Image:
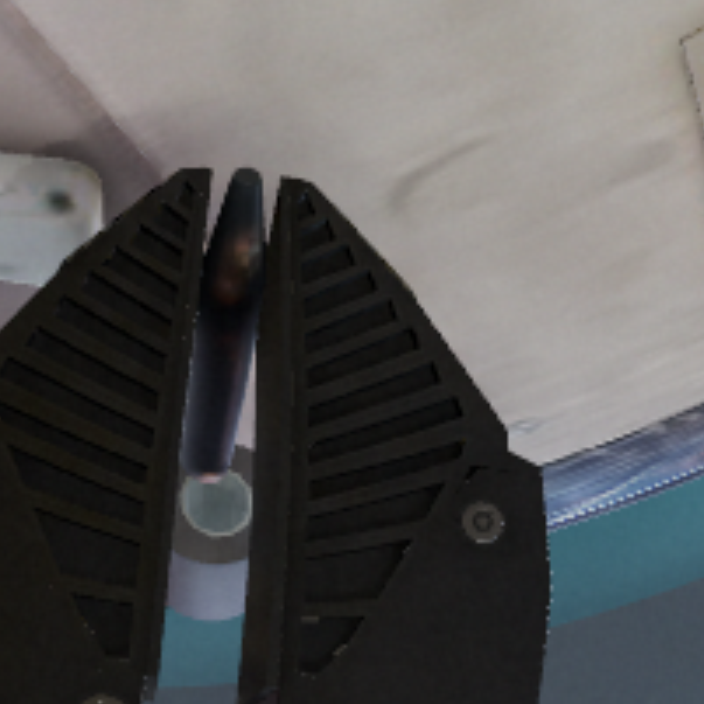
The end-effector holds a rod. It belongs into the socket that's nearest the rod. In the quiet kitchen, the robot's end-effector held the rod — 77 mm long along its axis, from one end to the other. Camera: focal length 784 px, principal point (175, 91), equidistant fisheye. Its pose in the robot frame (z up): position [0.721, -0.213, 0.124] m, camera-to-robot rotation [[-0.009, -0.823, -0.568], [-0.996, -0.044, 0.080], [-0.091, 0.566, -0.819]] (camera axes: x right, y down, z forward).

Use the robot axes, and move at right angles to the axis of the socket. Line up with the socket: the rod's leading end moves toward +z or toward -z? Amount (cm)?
0.16 cm -z
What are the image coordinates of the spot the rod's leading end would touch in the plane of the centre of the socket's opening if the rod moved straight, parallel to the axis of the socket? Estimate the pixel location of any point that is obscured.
(202, 505)
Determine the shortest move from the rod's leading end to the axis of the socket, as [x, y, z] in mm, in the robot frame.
[0.0, -3.2, -1.6]
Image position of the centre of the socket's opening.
(216, 500)
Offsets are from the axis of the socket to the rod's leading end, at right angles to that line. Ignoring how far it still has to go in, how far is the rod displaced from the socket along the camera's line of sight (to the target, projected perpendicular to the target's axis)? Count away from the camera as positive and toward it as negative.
-1.5 mm
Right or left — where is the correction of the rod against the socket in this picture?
Right
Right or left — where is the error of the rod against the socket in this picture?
Left
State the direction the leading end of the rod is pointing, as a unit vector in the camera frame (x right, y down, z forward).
[-0.05, 0.82, 0.56]
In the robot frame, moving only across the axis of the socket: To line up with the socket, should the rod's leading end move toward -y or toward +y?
-y
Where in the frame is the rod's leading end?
(204, 461)
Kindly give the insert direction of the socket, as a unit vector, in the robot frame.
[-1.00, 0.00, 0.00]
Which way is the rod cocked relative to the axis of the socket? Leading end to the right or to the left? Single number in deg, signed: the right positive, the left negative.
-3
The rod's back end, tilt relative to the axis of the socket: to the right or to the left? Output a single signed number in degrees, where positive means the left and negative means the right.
-3
